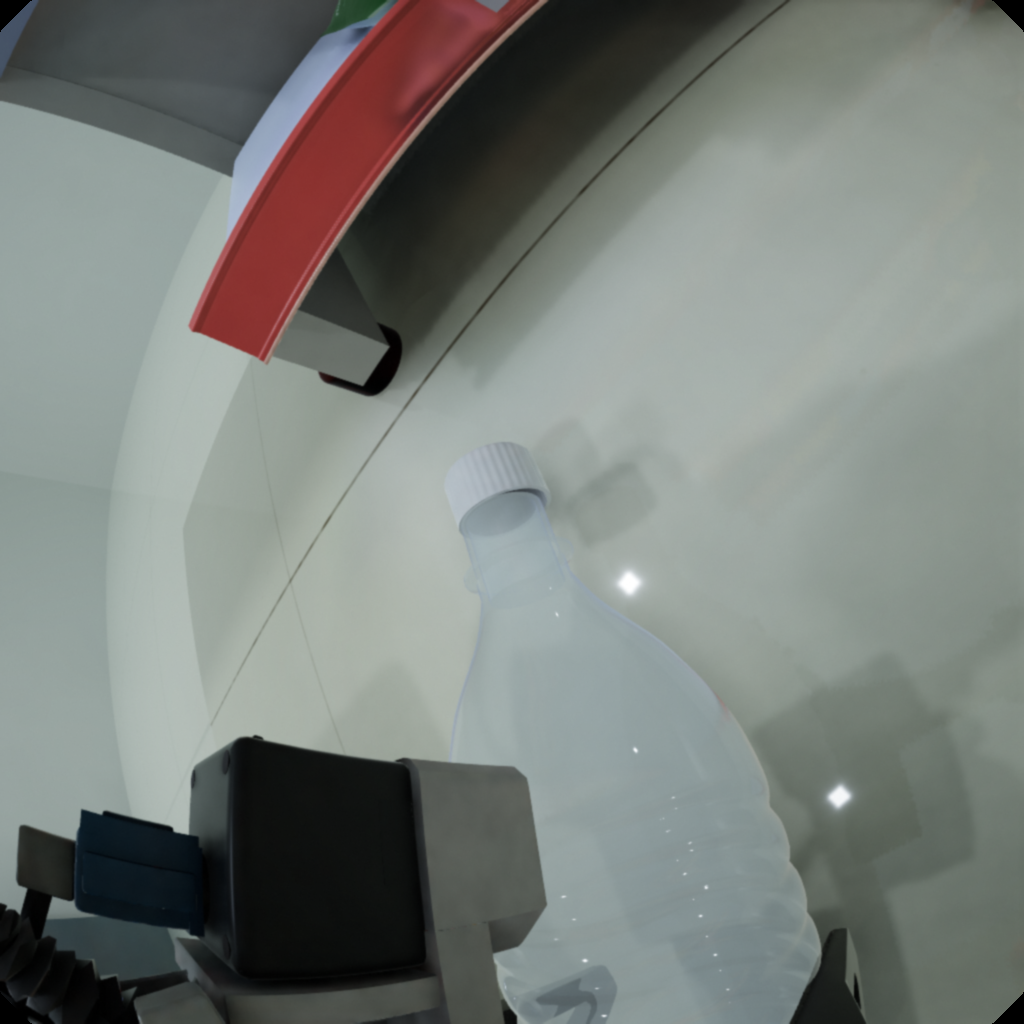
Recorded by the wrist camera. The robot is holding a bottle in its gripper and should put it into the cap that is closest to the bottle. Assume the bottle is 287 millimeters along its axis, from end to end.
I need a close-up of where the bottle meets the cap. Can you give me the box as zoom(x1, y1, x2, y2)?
zoom(410, 410, 820, 820)
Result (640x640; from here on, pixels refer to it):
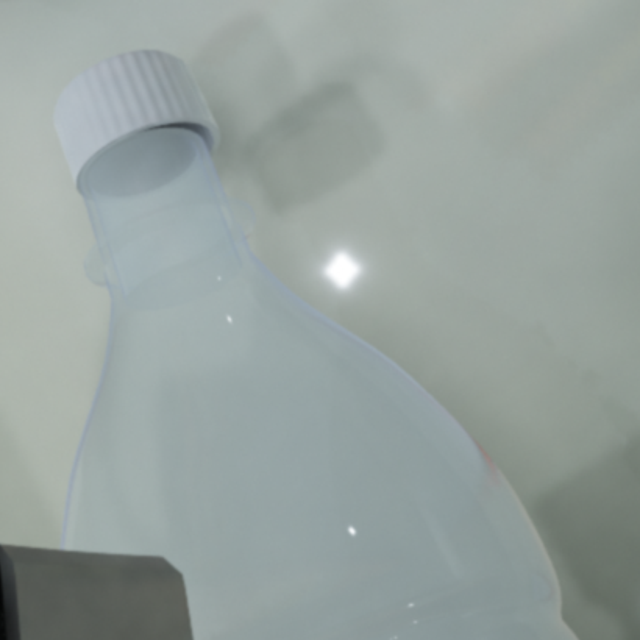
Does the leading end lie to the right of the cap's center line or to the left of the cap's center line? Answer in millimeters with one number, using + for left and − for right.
+1.4
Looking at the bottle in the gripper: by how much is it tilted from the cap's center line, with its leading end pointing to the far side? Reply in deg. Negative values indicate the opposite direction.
+3
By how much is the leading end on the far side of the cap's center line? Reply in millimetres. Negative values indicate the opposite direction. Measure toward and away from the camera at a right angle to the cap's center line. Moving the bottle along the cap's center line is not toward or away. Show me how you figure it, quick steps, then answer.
Leading end at [143, 166], cap at [149, 163]
Gap along the axis ≈ 1.9 mm
Pushed straight in, it lands at [139, 158]
Its miss has a component of 8.0 px to the near side
Scale that way ≈ 2.25 px/mm
Offset = 8.0 / 2.25 = 3.6 mm
Final answer: -3.6
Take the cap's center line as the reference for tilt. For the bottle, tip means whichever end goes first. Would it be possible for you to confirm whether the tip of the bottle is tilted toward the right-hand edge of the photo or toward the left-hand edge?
It is tilted toward the right-hand edge.
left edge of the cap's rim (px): [84, 189]
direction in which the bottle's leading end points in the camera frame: [-0.30, -0.83, 0.48]
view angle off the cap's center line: 65°
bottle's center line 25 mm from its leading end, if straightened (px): [190, 284]
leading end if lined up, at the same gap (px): [152, 171]
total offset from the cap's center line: 3.8 mm
